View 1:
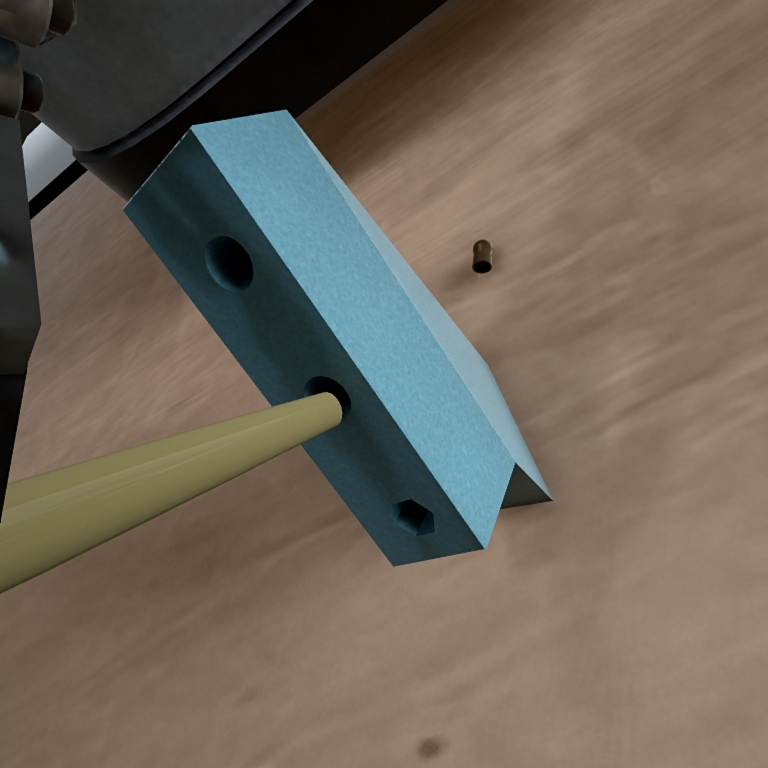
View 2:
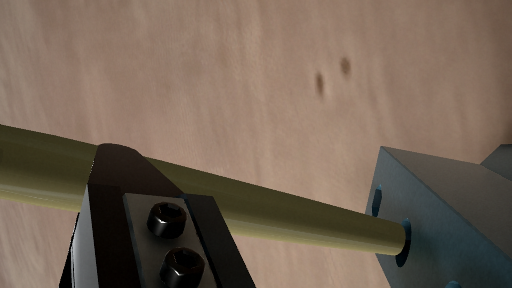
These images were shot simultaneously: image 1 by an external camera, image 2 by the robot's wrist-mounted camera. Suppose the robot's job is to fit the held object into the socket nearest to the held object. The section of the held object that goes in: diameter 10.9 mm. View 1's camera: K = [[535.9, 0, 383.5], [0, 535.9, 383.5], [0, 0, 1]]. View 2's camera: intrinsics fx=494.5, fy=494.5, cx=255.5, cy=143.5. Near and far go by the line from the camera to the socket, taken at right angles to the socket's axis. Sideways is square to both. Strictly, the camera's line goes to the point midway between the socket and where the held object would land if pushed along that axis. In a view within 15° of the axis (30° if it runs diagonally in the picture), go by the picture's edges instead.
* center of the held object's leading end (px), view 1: (328, 409)
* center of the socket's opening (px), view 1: (327, 399)
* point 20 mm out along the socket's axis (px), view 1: (282, 448)
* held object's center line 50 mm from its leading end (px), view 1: (121, 490)
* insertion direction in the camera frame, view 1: [0.39, -0.49, 0.78]
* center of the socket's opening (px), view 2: (403, 242)
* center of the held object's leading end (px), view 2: (395, 239)
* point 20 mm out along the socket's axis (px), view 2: (327, 227)
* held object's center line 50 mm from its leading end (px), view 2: (216, 203)
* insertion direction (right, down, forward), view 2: [0.98, 0.19, -0.03]
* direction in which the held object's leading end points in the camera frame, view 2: [0.92, 0.22, 0.31]
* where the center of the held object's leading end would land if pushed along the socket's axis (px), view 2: (401, 240)
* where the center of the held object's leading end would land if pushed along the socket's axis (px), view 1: (332, 406)
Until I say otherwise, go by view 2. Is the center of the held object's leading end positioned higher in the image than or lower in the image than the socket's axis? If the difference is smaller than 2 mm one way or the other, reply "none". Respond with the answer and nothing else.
none
